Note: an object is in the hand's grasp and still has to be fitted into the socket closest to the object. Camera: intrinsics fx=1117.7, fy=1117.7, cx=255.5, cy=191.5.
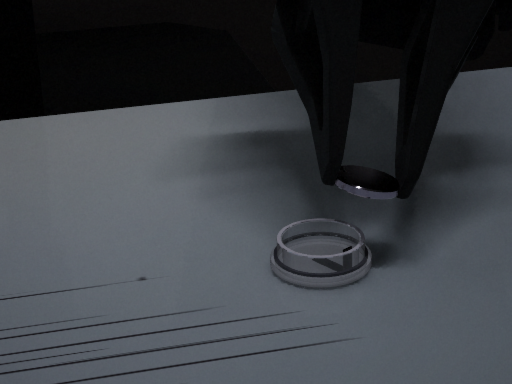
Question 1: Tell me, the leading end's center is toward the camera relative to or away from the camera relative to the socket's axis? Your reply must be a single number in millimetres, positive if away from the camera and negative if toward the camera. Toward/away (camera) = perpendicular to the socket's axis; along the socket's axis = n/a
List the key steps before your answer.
Leading end at (364, 187), socket at (320, 237)
Gap along the axis ≈ 13.6 mm
Pushed straight in, it lands at (364, 230)
Its miss has a component of 7.2 px away from the camera
Scale that way ≈ 1.51 px/mm
Offset = 7.2 / 1.51 = 4.8 mm
So: 4.8
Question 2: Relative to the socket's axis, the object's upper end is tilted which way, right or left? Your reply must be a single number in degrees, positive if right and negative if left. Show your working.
Leading end at (364, 187)
10 mm back along its center line: (372, 155)
If it were straight, that would be at (365, 155)
The difference has a component of 7.3 px right
At about 3.53 px/mm, that's 7.3 / 3.53 = 2.1 mm
Its upper end leans asin(2.1 / 10) = 12° that way, so its leading end points left
So: 12
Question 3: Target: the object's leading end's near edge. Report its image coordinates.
(365, 199)
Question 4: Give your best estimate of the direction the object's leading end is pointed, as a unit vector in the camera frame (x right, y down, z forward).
[-0.18, 0.92, 0.34]
